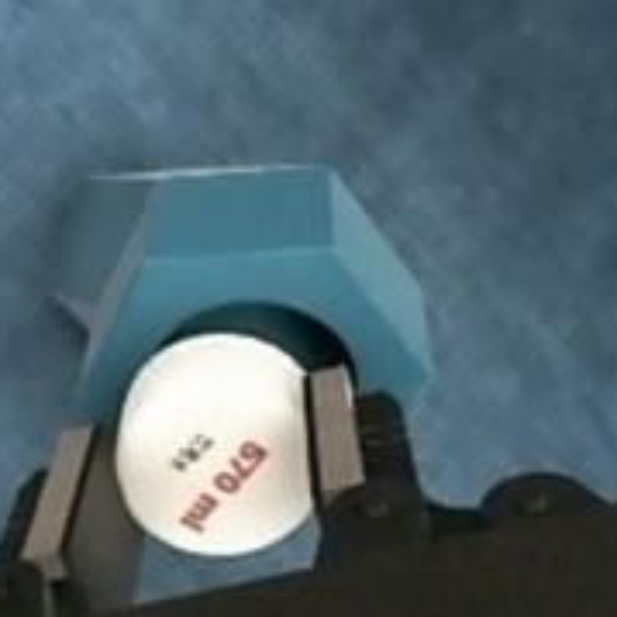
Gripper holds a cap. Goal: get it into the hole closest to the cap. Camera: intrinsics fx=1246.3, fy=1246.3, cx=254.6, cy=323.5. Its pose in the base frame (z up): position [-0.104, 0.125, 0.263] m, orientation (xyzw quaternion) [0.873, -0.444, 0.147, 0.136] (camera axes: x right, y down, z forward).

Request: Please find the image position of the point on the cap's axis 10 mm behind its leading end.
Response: [220, 451]

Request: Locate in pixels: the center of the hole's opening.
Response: [253, 388]

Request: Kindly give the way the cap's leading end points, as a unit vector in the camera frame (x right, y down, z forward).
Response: [0.01, -0.45, 0.89]

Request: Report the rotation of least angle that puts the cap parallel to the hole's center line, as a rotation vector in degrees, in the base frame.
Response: [4, -6, 3]

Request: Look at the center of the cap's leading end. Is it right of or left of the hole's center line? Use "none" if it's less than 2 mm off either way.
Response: Left

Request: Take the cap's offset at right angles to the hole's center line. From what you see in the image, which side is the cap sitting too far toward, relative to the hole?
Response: The left

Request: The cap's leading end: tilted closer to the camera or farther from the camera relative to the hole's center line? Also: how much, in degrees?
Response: 8° farther

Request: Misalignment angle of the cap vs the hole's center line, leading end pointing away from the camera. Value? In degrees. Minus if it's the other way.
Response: +8

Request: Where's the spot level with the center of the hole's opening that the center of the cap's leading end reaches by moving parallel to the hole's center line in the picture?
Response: [223, 407]

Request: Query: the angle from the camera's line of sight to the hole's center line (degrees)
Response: 37

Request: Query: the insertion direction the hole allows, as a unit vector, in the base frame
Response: [0.59, 0.00, -0.81]

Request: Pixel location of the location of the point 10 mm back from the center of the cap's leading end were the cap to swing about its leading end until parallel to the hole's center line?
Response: [220, 458]

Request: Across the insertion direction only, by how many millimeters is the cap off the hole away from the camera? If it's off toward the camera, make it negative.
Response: +4.5 mm

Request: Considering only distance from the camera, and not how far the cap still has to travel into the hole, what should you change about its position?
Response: Move it closer to the camera

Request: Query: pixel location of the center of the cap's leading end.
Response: [223, 419]
